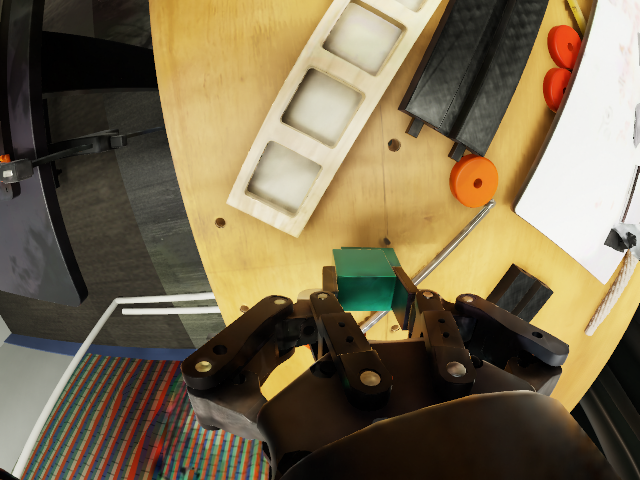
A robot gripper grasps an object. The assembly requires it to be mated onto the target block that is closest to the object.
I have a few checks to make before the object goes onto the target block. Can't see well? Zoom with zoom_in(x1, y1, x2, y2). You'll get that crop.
zoom_in(290, 170, 460, 340)
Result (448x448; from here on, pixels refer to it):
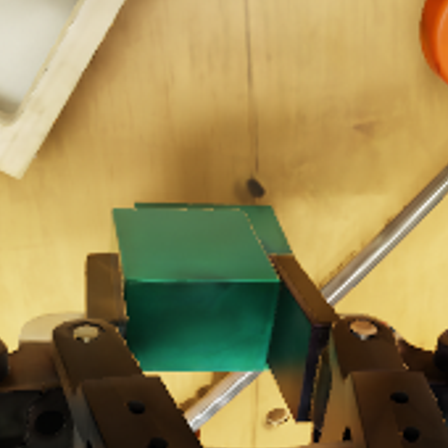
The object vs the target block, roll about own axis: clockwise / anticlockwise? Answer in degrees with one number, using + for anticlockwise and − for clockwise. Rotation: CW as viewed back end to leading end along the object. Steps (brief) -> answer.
Across its leading end, its midline runs from (109, 249) to (238, 250)
Matched to the target block, that would run from (109, 248) to (238, 251)
So it's rolled about 1° anticlockwise
=> 1
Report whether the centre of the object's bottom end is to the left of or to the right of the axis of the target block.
left
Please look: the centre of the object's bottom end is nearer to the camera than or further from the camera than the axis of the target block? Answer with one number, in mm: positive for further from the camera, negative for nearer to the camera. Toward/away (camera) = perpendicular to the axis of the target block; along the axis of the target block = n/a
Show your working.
Leading end at (174, 250), target block at (212, 319)
Gap along the axis ≈ 0.4 mm
Pushed straight on, it lands at (174, 249)
Its miss has a component of 76.8 px nearer to the camera
Scale that way ≈ 3.28 px/mm
Offset = 76.8 / 3.28 = 23.4 mm
=> -23.4
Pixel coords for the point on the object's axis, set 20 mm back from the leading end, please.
(184, 297)
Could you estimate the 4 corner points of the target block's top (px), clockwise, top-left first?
(140, 256), (299, 258), (274, 373), (130, 374)
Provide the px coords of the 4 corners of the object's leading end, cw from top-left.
(111, 206), (244, 208), (232, 290), (107, 289)
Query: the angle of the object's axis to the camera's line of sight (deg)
32
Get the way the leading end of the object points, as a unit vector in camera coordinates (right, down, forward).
[0.00, -0.45, 0.89]
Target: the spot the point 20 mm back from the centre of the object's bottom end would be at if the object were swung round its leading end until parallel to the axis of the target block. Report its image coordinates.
(184, 297)
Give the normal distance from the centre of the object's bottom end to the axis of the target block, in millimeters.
24.0
